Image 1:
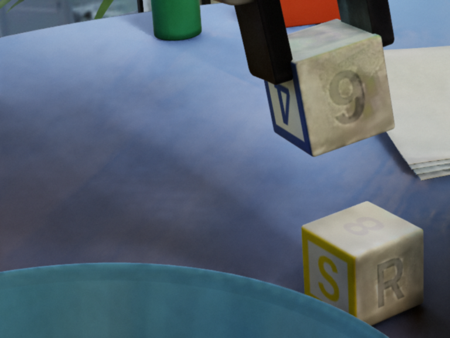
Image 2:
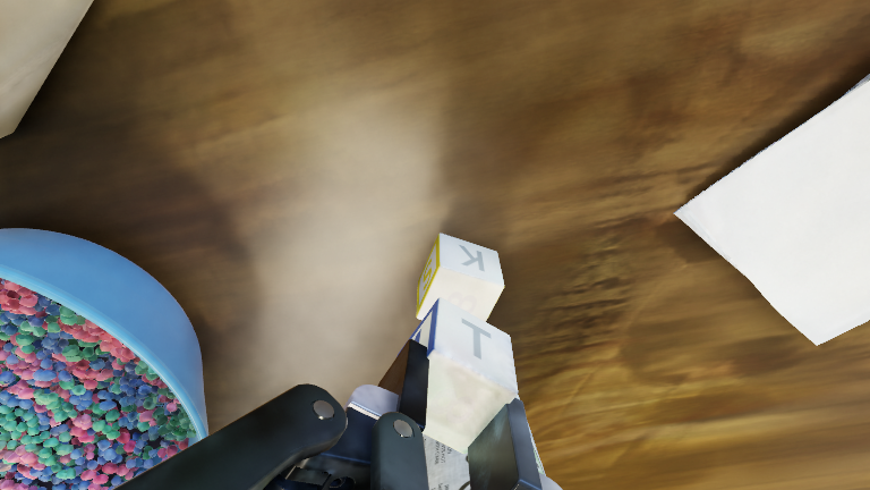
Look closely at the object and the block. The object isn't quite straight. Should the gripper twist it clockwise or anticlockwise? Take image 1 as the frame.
anticlockwise

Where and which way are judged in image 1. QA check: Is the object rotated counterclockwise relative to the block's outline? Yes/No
No

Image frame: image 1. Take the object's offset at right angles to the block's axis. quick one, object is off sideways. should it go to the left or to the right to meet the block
to the right

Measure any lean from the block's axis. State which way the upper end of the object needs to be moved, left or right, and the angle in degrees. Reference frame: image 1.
Right, 7.3 degrees
